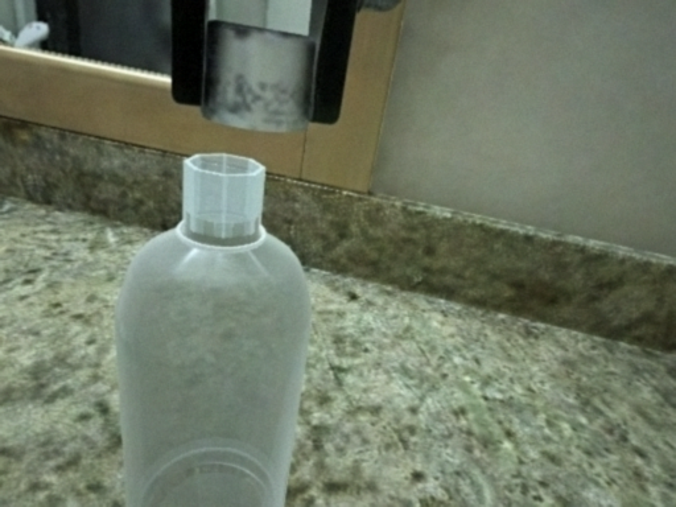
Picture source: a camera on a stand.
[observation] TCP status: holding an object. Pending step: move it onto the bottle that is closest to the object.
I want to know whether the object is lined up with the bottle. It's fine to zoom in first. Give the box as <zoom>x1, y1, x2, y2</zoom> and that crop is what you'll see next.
<zoom>170, 0, 400, 230</zoom>
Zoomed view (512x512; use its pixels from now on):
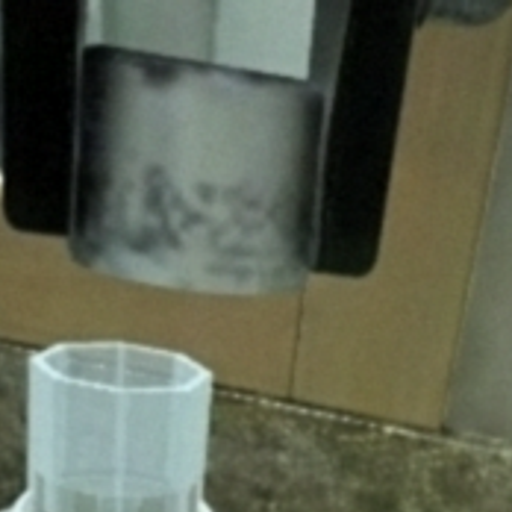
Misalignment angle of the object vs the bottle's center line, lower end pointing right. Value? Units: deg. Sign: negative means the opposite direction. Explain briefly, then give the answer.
Lower end at (189, 267)
20 mm back along its center line: (203, 85)
If it were straight, that would be at (203, 85)
The difference has a component of 0.1 px right
At about 9.17 px/mm, that's 0.1 / 9.17 = 0.0 mm
Its upper end leans asin(0.0 / 20) = 0° that way
Final answer: 0
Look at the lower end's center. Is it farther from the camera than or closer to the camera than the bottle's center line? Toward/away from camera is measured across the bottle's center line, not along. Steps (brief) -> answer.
Lower end at (189, 267), bottle at (123, 364)
Gap along the axis ≈ 15.0 mm
Pushed straight on, it lands at (179, 387)
Its miss has a component of 16.4 px closer to the camera
Scale that way ≈ 2.28 px/mm
Offset = 16.4 / 2.28 = 7.2 mm
Final answer: Closer
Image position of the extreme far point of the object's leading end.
(187, 247)
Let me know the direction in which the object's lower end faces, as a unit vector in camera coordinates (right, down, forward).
[-0.16, 0.90, 0.41]
